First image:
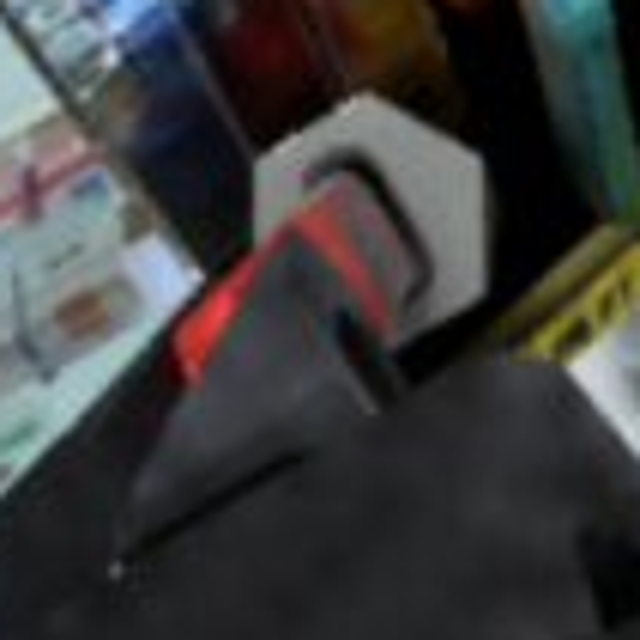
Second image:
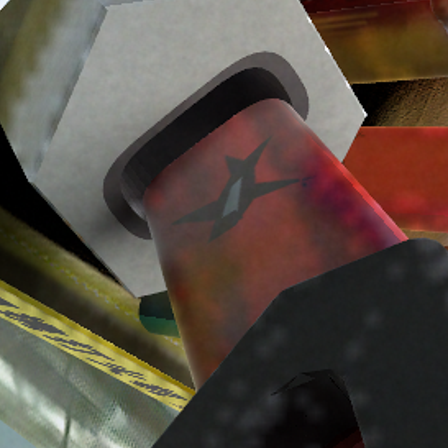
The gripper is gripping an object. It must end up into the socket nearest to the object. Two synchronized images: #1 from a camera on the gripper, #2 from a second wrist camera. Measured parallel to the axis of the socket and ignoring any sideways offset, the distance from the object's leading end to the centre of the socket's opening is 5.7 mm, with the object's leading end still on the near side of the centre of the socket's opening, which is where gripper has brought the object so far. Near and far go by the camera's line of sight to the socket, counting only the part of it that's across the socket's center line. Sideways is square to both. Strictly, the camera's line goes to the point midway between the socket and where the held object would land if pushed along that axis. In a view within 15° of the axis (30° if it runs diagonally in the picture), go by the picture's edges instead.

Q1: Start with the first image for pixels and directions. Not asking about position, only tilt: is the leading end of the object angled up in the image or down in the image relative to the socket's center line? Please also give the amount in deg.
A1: 10 deg up

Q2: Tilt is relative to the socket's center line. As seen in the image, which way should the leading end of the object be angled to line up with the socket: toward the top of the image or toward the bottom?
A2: bottom

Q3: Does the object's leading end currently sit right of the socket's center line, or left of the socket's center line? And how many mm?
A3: 0 mm
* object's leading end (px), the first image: (365, 230)
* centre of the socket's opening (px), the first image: (368, 227)
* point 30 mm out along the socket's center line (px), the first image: (351, 238)
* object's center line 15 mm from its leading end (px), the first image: (350, 252)
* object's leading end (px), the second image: (222, 164)
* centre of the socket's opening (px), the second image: (208, 147)
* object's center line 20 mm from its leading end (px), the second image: (254, 224)
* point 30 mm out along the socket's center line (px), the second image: (303, 248)
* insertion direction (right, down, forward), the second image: [-0.35, -0.41, 0.84]
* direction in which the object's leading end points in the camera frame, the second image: [-0.17, -0.37, 0.91]
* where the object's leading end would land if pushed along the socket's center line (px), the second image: (206, 148)
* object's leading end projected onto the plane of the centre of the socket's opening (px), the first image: (368, 228)

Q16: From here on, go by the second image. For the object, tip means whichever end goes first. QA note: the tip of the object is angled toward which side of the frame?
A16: Right

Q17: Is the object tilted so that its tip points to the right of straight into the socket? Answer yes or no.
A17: yes
